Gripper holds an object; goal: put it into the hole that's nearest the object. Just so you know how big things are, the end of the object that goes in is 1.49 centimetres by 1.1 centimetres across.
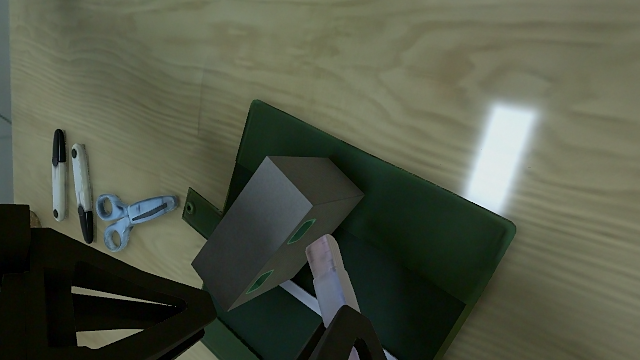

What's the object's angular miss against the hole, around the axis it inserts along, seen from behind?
8.7 degrees clockwise
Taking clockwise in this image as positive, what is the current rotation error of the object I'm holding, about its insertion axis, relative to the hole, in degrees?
+8.7°
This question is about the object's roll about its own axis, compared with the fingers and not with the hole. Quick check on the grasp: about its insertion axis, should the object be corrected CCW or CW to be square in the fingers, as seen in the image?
CCW
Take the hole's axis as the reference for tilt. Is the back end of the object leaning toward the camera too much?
Yes
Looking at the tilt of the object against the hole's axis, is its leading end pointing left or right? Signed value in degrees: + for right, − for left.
21.7
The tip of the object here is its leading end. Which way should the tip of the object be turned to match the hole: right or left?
Left
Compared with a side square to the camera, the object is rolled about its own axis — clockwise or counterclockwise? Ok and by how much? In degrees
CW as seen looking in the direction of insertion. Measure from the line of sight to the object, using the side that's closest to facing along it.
29.7 deg counterclockwise
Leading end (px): (319, 241)
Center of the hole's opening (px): (301, 231)
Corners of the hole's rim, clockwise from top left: (304, 222), (316, 219), (299, 239), (286, 244)
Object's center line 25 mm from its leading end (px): (332, 286)
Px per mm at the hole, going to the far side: 0.5
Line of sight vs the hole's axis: 75.1 deg
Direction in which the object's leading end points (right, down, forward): [-0.24, -0.71, 0.66]
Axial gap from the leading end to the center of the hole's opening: 10.0 mm
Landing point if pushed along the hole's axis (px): (306, 227)
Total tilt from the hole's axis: 31.0 deg
